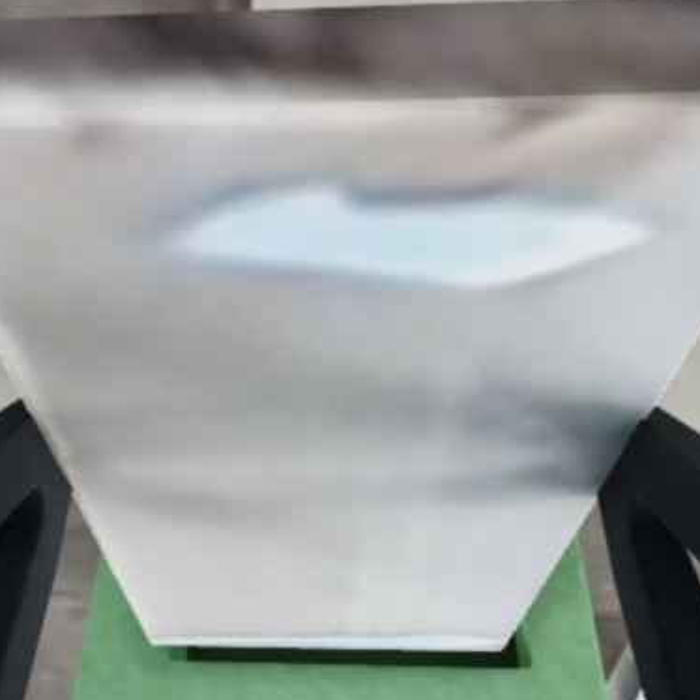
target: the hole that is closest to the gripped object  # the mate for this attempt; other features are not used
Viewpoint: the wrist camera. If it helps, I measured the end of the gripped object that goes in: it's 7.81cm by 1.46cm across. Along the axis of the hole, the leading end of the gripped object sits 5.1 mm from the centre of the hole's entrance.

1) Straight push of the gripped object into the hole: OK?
Not yet. Swing the gripped object's back end 3° to the left, pivoting on its leading end. Move the gripped object 5.0 mm to the right. Then slide it straight in.
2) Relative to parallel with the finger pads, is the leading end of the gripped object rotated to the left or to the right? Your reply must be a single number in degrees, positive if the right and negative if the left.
0
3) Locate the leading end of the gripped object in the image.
[323, 615]
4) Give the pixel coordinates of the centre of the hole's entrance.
[346, 622]
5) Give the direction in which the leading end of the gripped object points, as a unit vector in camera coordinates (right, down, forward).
[0.03, 0.64, 0.77]
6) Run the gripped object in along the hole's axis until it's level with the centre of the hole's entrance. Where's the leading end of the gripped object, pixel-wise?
[324, 622]
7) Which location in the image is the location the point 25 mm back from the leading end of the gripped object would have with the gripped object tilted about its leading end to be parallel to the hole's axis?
[315, 575]
